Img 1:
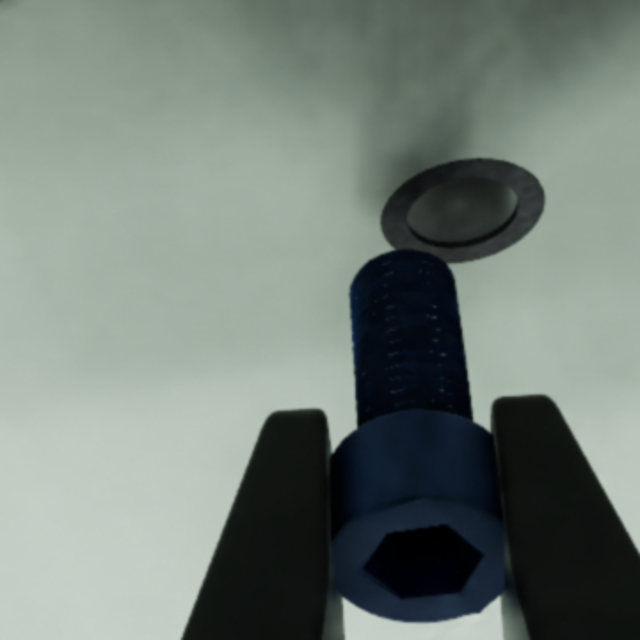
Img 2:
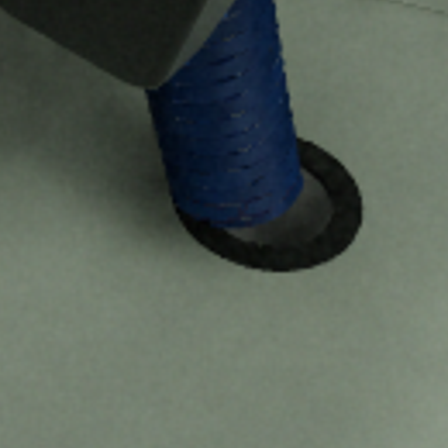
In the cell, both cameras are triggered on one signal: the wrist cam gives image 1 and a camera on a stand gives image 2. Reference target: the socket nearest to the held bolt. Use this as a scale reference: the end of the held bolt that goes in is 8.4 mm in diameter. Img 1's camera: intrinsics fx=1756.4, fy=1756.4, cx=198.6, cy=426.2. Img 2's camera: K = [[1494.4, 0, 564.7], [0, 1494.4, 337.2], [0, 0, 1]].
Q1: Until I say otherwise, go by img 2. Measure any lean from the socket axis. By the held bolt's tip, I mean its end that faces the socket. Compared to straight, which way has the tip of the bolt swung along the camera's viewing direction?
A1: Toward the camera
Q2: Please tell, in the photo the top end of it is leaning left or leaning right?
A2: left
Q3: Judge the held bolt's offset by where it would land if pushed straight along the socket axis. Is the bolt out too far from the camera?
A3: No
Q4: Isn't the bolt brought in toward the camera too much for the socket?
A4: Yes
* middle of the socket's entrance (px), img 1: (462, 213)
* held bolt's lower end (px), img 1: (402, 287)
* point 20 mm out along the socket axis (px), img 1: (504, 426)
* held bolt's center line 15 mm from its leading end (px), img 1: (410, 418)
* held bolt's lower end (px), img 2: (237, 186)
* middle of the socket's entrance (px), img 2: (269, 197)
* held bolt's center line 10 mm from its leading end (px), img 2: (210, 61)
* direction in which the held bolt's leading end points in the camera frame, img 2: [-0.01, 0.65, 0.76]
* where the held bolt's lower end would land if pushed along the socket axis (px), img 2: (226, 248)
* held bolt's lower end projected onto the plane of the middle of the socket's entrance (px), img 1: (392, 226)
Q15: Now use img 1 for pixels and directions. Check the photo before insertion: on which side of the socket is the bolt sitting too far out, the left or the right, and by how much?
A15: The left, 5.6 mm
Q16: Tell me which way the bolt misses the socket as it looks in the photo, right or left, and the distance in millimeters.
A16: Left, 5.6 millimeters
